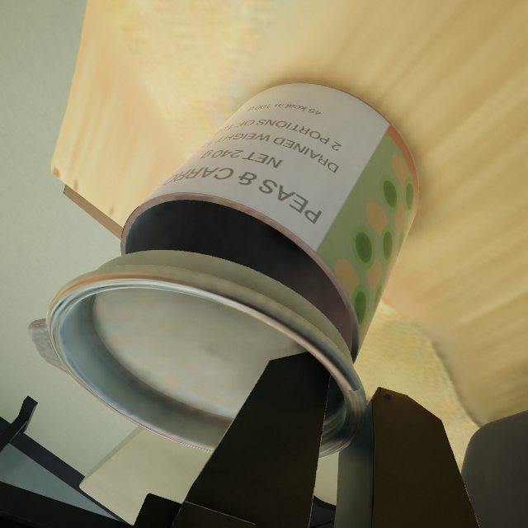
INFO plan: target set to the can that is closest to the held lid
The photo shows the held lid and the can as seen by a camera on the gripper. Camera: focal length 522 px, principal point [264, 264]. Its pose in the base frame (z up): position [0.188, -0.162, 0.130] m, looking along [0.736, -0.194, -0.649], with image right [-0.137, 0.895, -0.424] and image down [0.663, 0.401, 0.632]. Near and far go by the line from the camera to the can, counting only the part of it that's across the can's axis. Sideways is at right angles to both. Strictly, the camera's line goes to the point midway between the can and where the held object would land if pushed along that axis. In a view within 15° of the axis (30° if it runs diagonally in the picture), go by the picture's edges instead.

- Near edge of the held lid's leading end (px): [265, 273]
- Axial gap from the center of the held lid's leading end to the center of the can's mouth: 15.6 mm
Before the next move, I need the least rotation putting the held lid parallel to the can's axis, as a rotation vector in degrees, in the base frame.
[11, -1, 0]
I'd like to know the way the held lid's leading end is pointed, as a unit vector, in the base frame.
[-0.02, -0.19, -0.98]
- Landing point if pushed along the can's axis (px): [247, 299]
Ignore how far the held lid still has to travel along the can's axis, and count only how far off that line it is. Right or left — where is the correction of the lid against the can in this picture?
Left
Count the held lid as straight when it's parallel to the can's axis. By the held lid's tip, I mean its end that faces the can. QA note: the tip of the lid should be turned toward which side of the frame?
Right
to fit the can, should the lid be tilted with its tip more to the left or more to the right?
right
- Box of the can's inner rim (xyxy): [126, 200, 352, 388]
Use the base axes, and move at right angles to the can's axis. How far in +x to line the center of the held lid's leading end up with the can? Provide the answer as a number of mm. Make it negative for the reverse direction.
5.0
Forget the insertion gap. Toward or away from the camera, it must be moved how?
Away from the camera
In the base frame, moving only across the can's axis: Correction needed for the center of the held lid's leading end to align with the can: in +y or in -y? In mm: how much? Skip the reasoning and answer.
3.6 mm -y
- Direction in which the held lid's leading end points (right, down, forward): [0.25, -0.71, 0.66]
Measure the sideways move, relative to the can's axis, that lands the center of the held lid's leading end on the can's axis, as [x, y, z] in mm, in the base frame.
[5.0, -3.6, 0.0]
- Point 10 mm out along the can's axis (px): [210, 336]
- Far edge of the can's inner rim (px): [198, 356]
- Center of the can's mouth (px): [231, 305]
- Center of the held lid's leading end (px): [214, 349]
